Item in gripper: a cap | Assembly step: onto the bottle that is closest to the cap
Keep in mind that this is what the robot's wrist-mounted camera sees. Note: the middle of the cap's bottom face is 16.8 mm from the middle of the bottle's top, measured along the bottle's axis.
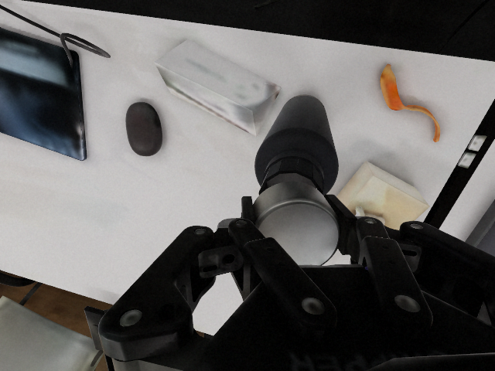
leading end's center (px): (289, 217)
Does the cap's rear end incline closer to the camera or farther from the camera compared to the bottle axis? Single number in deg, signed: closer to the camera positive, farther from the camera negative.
5
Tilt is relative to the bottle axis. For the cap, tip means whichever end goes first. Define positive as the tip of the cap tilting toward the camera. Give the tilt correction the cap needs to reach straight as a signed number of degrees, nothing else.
5
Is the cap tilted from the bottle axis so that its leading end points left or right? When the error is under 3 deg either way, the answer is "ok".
left
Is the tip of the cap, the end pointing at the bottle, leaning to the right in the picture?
No
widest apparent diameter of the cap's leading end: 80 px
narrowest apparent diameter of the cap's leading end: 68 px
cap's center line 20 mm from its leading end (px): (295, 236)
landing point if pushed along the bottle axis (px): (291, 204)
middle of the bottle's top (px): (290, 199)
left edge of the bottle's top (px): (258, 194)
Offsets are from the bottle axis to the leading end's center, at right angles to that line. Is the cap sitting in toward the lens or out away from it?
out
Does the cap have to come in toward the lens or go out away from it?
in
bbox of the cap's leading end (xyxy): [249, 181, 329, 250]
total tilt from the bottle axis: 14 deg
